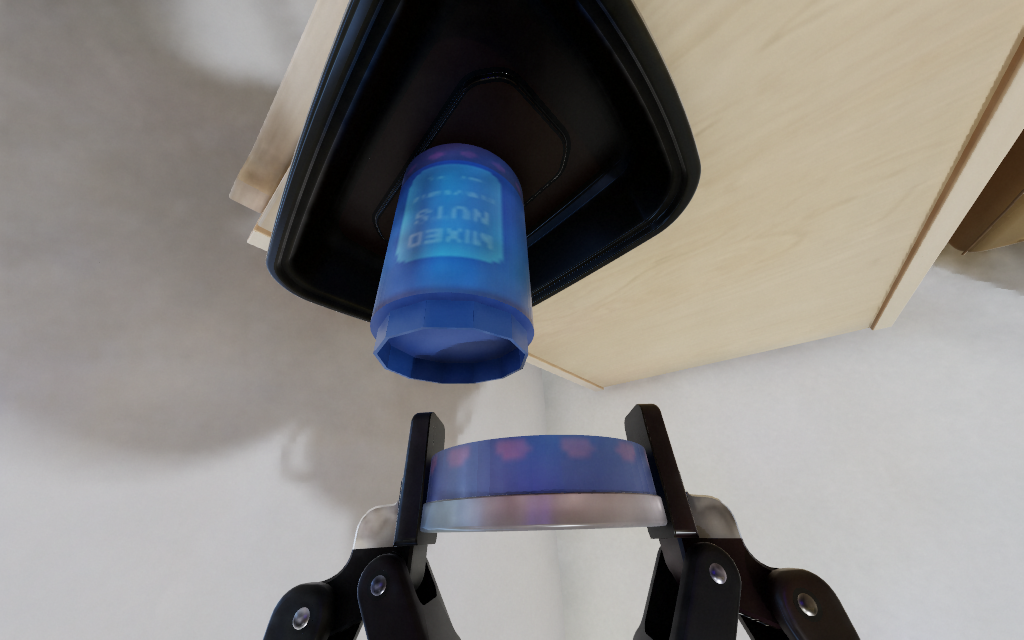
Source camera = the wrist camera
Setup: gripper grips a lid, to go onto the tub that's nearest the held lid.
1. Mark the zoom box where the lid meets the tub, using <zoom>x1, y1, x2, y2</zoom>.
<zoom>230, 50, 820, 640</zoom>
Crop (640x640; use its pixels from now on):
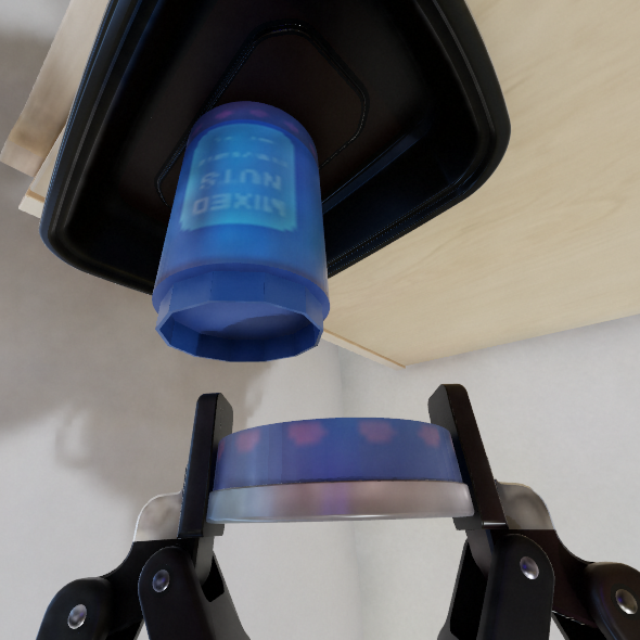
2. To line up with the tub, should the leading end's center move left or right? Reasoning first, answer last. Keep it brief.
Leading end at (332,445), tub at (243,338)
Gap along the axis ≈ 41.5 mm
Pushed straight on, it lands at (324,328)
Its miss has a component of 81.0 px right
Scale that way ≈ 2.49 px/mm
Offset = 81.0 / 2.49 = 32.5 mm
So: Left
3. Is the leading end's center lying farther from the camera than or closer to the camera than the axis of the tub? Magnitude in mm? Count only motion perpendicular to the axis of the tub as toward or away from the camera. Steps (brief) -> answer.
Leading end at (332,445), tub at (243,338)
Gap along the axis ≈ 41.5 mm
Pushed straight on, it lands at (324,328)
Its miss has a component of 9.1 px closer to the camera
Scale that way ≈ 0.94 px/mm
Offset = 9.1 / 0.94 = 9.7 mm
So: Closer, 9.7 mm
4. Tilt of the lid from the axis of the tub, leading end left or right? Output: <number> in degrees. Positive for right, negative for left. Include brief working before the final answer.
Leading end at (332,445)
10 mm back along its center line: (334,480)
If it were straight, that would be at (335,480)
The difference has a component of 0.6 px left
At about 3.17 px/mm, that's 0.6 / 3.17 = 0.2 mm
Its back end leans asin(0.2 / 10) = 1° that way, so its leading end points right
So: 1
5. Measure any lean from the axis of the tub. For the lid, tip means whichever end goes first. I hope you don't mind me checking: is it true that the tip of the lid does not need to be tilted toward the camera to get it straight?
No
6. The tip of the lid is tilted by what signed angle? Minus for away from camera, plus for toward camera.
-5°
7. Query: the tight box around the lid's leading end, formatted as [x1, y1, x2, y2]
[218, 417, 450, 460]
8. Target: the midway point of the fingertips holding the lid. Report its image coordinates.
(327,374)
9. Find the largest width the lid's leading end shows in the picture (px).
232 px
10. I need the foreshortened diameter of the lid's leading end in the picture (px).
43 px
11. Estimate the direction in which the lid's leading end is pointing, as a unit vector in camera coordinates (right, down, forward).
[-0.02, -0.82, 0.57]
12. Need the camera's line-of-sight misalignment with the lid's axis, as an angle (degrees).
81°
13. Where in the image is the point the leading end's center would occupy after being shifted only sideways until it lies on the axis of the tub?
(236,450)
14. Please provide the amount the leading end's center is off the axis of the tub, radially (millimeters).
33.9 mm
